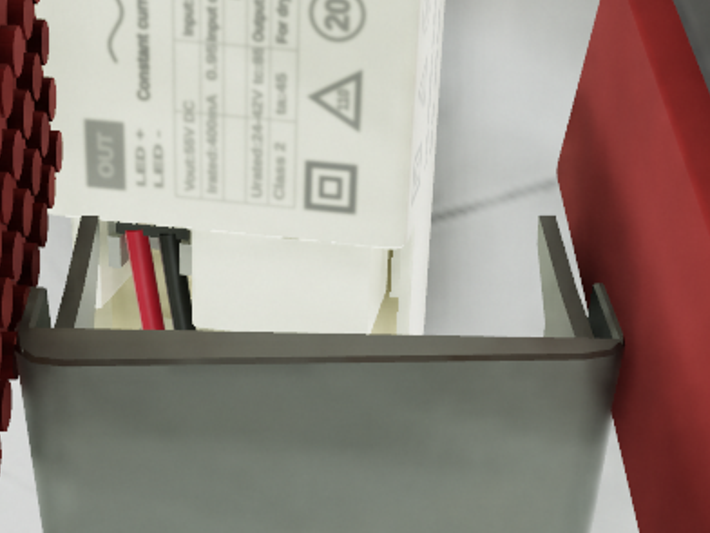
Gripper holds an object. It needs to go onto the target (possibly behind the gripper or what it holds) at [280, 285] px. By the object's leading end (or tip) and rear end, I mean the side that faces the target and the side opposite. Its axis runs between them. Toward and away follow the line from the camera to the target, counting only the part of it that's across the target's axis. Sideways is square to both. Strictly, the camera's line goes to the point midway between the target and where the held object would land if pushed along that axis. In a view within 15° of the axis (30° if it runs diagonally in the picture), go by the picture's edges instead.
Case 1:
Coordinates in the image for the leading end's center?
(320, 330)
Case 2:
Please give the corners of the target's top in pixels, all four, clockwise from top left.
(189, 222), (372, 238), (369, 347), (192, 329)
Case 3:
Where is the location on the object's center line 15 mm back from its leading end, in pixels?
(325, 464)
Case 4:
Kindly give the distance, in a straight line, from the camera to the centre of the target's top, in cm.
13.1 cm
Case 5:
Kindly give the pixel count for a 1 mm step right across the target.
9.2
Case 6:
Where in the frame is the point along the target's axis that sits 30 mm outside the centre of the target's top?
(198, 425)
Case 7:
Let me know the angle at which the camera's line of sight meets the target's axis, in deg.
27.3 degrees
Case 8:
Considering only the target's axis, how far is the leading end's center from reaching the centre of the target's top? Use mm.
31.7 mm
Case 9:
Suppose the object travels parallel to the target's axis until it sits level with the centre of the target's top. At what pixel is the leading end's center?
(381, 198)
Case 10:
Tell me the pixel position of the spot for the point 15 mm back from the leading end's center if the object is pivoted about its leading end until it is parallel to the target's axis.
(276, 426)
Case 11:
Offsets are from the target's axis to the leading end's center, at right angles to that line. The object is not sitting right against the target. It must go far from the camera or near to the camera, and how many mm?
Far from the camera, by 14.4 mm.
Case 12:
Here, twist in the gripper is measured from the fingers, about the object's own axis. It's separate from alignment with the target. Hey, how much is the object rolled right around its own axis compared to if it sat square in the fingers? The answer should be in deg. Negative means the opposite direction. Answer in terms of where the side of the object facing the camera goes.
-2.0
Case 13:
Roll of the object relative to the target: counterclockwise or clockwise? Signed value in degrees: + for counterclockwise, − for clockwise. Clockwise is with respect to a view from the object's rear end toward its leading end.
-1.0
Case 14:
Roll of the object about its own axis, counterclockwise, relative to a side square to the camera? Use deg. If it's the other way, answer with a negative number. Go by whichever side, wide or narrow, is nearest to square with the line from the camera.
-2.5
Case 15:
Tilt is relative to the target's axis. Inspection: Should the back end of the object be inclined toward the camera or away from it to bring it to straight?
The back end should be inclined 5.5° toward the camera.
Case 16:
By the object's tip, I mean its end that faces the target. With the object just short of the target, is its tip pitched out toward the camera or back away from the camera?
Out toward the camera
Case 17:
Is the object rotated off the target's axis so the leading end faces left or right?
Left
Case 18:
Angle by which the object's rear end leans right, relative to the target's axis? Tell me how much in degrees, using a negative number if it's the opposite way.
+16.5
